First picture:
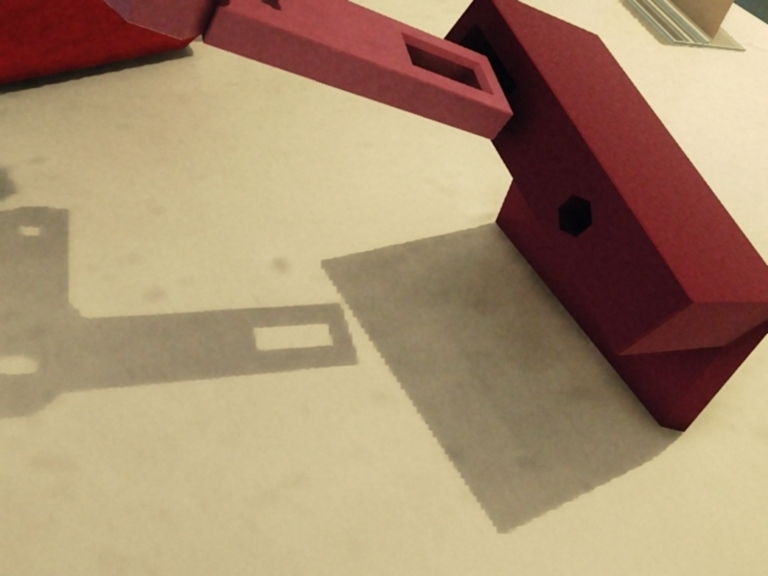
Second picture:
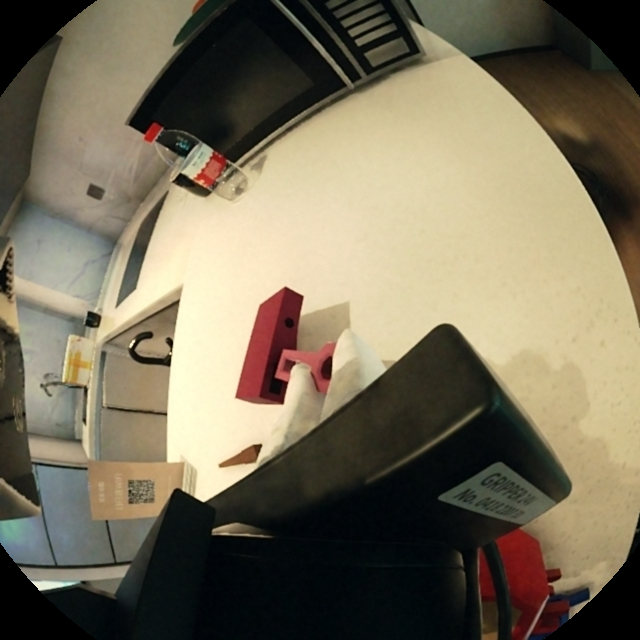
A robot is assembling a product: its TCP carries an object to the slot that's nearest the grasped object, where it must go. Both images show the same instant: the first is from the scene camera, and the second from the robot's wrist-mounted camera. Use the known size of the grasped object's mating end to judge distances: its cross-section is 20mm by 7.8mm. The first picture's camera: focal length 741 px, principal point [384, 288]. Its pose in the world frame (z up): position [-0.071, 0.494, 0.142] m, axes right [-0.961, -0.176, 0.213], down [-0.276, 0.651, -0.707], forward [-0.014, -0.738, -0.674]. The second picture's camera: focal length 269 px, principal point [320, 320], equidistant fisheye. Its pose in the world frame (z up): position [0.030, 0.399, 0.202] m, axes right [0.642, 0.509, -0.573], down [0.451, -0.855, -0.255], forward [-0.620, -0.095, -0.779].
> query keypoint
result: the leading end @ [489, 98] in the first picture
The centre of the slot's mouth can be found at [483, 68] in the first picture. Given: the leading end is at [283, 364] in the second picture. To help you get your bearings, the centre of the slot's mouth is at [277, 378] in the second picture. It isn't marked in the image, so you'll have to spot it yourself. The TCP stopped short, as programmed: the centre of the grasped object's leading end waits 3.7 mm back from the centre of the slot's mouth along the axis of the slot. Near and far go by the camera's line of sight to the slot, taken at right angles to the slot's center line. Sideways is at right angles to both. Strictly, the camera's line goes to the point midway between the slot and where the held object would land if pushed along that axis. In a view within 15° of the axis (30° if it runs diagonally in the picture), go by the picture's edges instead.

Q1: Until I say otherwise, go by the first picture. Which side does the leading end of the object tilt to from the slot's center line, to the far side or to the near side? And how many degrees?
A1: 13.2 degrees to the near side
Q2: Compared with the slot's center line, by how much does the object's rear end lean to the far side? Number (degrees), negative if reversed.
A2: 13.2
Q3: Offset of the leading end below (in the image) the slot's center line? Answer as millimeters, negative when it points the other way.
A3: 5.7
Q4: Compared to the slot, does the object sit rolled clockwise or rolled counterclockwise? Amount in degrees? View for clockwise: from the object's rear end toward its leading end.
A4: 1.4 degrees counterclockwise
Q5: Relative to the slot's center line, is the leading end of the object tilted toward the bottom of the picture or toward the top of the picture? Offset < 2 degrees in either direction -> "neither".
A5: Down
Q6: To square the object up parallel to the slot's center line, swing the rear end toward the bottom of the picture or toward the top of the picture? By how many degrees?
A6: 3.6 degrees down
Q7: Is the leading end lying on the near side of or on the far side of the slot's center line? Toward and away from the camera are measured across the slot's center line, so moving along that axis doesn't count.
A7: Near side
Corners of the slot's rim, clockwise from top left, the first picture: [475, 22], [517, 86], [491, 115], [452, 51]
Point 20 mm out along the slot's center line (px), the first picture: [420, 48]
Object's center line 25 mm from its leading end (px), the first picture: [393, 62]
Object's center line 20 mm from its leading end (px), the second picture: [299, 368]
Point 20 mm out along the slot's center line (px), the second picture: [292, 375]
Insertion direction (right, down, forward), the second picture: [-0.61, 0.27, 0.74]
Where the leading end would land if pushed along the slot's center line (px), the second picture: [280, 365]
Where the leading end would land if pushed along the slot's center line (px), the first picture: [500, 101]
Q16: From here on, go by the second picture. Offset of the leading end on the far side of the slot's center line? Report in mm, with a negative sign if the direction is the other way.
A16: 5.2
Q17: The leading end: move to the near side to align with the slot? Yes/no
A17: Yes
